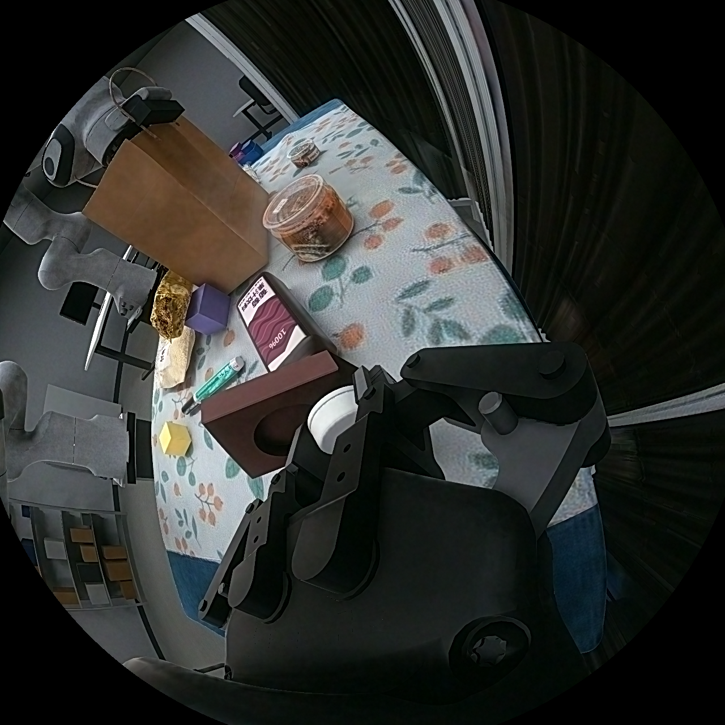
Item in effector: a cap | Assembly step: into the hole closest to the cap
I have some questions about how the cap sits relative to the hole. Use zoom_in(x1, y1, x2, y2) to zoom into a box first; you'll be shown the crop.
zoom_in(160, 270, 440, 550)
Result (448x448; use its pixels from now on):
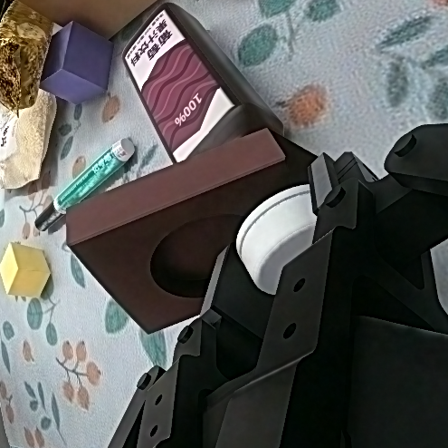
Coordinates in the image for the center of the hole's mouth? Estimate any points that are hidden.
(211, 260)
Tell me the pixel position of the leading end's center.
(290, 227)
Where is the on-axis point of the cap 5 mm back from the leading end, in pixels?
(297, 238)
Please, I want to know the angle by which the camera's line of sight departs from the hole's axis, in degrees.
51°
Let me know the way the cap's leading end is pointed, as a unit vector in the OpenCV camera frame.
[-0.47, -0.60, 0.65]
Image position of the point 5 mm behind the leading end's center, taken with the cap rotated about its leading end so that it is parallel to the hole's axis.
(297, 238)
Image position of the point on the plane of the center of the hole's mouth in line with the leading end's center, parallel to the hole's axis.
(280, 209)
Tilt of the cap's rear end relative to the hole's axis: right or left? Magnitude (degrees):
right, 1°
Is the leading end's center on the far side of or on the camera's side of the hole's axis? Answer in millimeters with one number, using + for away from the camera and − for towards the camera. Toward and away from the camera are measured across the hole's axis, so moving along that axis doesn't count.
-9
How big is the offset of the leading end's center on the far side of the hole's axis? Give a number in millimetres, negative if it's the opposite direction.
-9
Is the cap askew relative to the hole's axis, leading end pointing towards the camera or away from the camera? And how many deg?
towards, 4°
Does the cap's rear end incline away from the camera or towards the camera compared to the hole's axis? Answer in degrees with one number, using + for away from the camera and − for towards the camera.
4
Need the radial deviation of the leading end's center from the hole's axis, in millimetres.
30 mm
